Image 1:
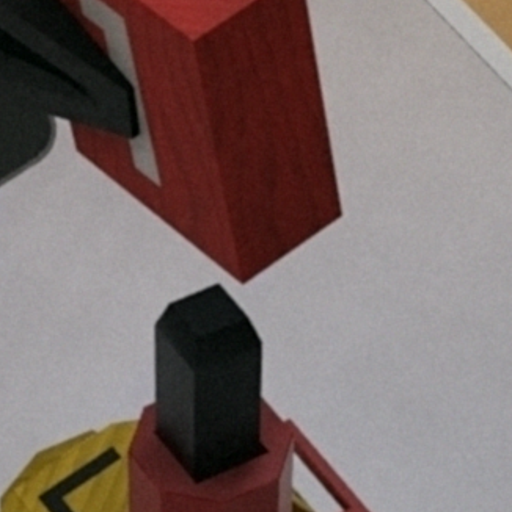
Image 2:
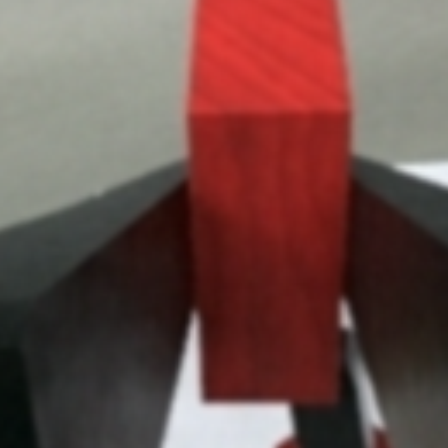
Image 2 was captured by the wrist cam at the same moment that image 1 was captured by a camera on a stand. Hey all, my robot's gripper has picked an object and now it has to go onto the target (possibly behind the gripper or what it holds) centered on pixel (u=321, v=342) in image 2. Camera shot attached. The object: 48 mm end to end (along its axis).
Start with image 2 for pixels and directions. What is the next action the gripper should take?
Tilt the object's upper end 8 deg to the left and 4 deg further from the camera, pivoting on its lower end. Twist it 13 deg clockwise, as seen from its upper end. Move the object 7.6 mm to the right and 8.5 mm further from the camera. Then push it straight on.
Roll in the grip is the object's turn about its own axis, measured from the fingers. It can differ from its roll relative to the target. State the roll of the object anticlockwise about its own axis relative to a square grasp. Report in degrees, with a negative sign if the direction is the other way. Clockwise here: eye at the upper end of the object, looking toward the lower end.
0
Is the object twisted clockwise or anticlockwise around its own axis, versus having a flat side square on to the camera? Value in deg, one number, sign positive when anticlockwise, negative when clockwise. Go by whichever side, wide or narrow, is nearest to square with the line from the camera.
1
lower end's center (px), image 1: [207, 183]
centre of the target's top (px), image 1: [208, 310]
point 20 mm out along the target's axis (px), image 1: [209, 211]
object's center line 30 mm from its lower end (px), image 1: [176, 34]
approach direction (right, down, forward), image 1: [0.01, 0.67, 0.74]
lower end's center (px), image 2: [267, 310]
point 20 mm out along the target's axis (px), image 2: [305, 245]
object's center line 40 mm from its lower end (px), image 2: [266, 83]
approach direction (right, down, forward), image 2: [0.18, 0.81, 0.55]
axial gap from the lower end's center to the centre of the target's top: 15.1 mm
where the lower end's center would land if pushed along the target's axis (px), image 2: [281, 383]
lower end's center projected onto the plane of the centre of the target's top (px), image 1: [206, 257]
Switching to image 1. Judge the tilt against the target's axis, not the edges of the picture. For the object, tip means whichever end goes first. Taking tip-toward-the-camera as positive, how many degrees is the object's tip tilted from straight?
-3 degrees
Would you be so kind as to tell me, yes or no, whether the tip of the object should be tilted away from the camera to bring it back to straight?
No
